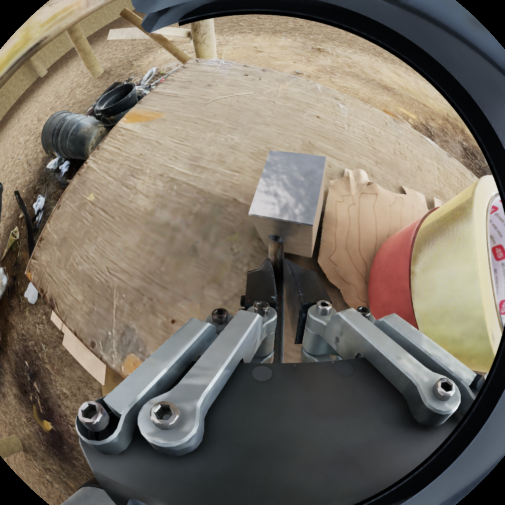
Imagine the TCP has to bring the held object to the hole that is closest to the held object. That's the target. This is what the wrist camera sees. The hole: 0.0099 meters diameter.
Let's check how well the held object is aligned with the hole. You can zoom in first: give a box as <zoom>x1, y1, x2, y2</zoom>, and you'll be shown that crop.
<zoom>220, 210, 320, 310</zoom>
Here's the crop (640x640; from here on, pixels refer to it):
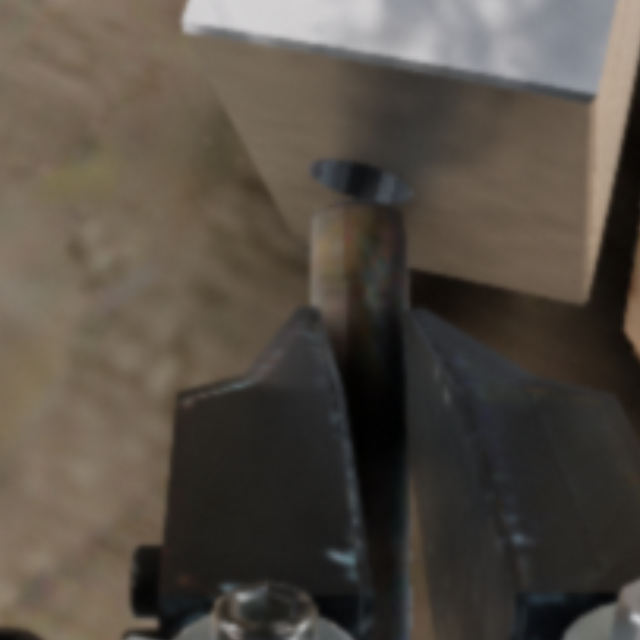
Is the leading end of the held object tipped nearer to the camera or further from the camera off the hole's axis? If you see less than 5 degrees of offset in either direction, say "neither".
neither
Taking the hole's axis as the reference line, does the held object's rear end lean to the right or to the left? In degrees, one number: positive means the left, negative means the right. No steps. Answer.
-15
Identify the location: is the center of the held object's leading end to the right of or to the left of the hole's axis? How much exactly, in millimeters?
1 mm right
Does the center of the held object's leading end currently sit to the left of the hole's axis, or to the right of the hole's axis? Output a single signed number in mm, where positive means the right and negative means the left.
+1
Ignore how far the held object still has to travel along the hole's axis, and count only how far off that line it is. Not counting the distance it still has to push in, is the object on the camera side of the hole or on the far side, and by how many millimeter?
On the far side, 5 mm.
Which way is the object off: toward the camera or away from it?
Away from the camera, 5 mm.
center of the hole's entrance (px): (360, 181)
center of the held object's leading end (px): (358, 208)
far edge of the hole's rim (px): (355, 198)
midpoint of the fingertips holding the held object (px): (356, 328)
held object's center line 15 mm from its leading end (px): (360, 361)
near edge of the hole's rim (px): (364, 164)
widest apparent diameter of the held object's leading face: 92 px
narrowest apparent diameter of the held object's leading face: 28 px
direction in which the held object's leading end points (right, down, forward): [0.02, -0.97, 0.26]
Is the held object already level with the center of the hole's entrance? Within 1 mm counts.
yes
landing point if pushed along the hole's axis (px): (361, 200)
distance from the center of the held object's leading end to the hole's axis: 5 mm
